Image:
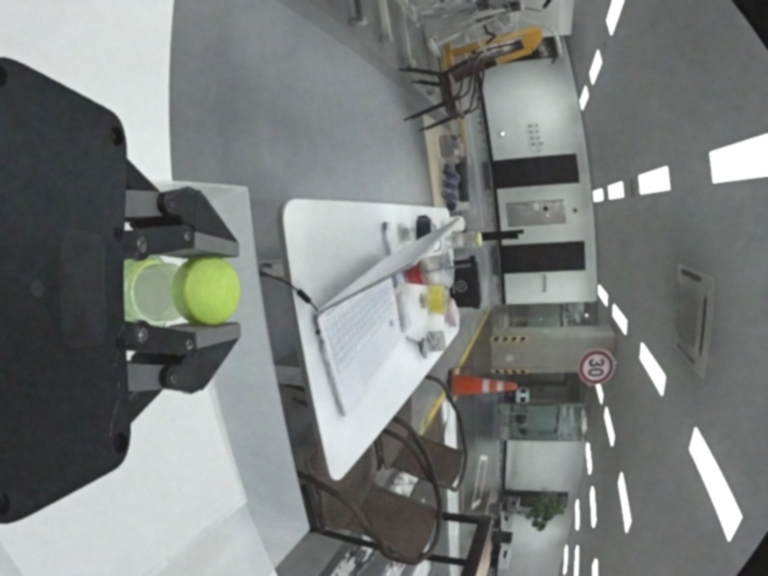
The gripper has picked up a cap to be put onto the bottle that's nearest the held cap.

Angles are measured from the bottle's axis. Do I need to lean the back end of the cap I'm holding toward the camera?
No.
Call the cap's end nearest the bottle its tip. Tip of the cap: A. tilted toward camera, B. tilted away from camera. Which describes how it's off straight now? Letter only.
B
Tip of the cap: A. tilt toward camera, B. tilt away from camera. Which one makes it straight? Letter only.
A
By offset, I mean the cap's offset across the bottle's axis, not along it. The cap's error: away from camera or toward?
Away from the camera.
